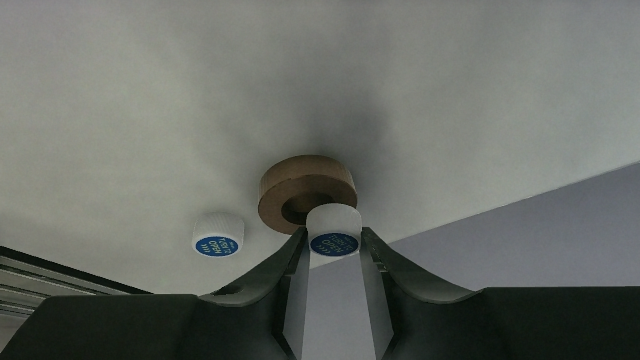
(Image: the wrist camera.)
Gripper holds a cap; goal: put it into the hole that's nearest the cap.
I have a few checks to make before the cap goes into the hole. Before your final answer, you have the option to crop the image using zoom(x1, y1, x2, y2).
zoom(240, 160, 420, 340)
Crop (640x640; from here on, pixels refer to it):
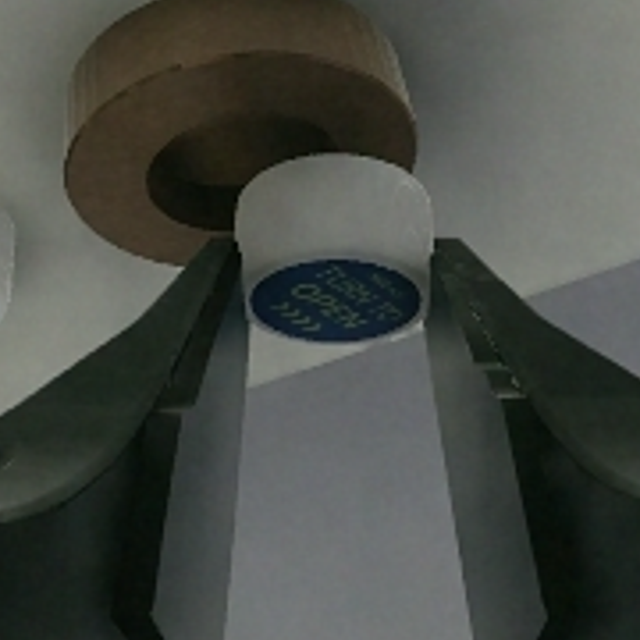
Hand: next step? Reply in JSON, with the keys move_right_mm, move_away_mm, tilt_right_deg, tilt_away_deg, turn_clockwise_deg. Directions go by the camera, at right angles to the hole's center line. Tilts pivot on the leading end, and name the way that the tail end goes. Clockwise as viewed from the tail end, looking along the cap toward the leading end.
{"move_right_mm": -12.8, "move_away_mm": -3.6, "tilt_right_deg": 9, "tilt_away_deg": 0, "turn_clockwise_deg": 0}
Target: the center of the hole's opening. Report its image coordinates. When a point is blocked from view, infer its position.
(245, 177)
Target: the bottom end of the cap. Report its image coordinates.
(333, 211)
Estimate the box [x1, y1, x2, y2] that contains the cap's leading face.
[237, 153, 430, 260]
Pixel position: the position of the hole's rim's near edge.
(231, 115)
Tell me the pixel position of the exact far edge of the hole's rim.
(257, 229)
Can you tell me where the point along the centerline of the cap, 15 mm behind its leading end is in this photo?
(335, 298)
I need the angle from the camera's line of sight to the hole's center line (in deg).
54.1 degrees
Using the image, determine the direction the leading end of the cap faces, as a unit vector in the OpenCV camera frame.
[0.02, -0.74, 0.67]
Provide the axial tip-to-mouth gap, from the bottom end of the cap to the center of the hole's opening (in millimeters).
7 mm
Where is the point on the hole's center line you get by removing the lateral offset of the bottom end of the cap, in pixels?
(249, 212)
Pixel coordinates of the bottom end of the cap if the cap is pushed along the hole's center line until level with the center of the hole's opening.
(326, 176)
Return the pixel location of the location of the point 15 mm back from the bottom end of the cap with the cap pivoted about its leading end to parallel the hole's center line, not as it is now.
(350, 296)
